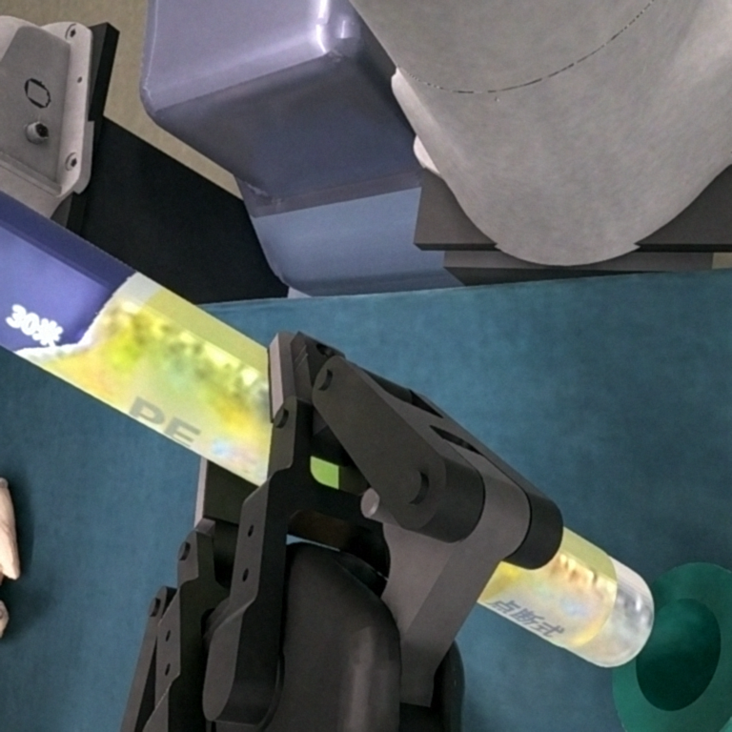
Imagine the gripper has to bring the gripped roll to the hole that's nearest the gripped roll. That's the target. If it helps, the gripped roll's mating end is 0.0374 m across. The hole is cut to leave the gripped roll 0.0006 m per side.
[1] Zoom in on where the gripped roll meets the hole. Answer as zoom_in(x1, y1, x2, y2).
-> zoom_in(392, 392, 732, 732)
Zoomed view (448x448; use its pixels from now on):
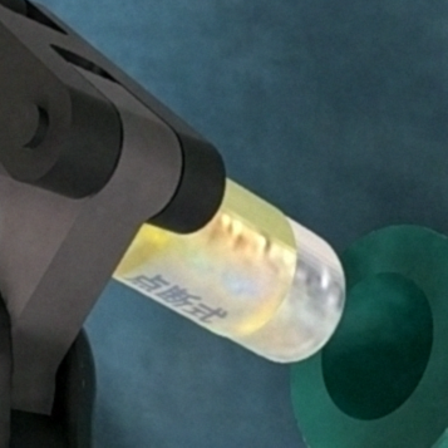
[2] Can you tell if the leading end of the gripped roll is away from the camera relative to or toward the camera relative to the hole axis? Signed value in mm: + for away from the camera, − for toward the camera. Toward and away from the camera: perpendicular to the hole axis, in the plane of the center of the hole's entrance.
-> +15.1
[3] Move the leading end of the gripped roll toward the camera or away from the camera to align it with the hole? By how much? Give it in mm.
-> 15.1 mm toward
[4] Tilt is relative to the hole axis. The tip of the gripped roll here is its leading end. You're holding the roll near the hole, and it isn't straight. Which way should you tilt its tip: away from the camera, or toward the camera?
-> toward
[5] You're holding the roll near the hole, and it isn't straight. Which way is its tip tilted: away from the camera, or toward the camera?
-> away
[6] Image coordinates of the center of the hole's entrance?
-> [373, 341]
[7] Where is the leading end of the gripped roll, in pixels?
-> [294, 297]
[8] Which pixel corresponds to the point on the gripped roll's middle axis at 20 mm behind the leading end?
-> [240, 267]
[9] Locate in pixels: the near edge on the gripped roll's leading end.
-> [341, 324]
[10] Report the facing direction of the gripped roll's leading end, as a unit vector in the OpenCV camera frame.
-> [0.83, 0.51, 0.23]
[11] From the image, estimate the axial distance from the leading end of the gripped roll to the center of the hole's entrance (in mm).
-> 14.5
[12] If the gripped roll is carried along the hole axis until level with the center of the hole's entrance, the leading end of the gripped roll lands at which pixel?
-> [339, 323]
